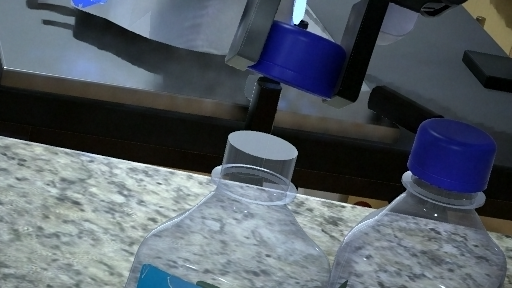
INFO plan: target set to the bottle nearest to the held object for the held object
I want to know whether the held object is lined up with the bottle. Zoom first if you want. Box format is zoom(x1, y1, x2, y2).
zoom(160, 10, 410, 260)
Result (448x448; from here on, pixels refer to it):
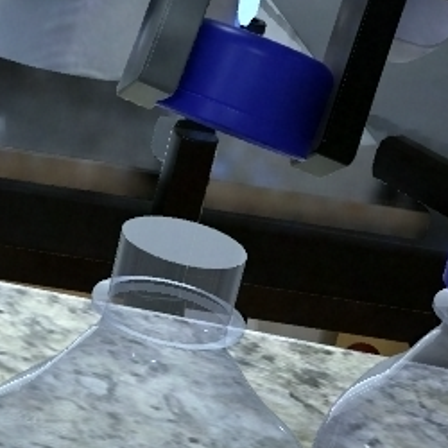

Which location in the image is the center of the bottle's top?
(184, 241)

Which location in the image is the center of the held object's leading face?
(228, 132)

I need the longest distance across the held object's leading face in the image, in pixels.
164 px

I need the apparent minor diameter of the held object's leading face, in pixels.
5 px

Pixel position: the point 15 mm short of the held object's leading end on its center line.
(257, 58)

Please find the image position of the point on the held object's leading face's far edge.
(224, 133)

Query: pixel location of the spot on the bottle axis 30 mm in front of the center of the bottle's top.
(220, 97)

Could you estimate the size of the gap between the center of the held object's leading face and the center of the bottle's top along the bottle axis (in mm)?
26 mm

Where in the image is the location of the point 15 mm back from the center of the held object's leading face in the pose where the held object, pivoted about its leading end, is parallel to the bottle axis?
(247, 58)

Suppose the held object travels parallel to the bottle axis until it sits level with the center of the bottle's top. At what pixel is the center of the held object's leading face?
(195, 260)

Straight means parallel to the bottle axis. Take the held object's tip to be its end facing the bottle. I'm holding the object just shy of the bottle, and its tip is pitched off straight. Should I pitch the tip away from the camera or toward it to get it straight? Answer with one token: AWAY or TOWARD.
AWAY

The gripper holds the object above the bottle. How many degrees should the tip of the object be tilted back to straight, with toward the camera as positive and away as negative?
-19°

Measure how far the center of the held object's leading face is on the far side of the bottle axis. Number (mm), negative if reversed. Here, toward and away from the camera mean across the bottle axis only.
-9

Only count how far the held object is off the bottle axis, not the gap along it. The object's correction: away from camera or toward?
Away from the camera.
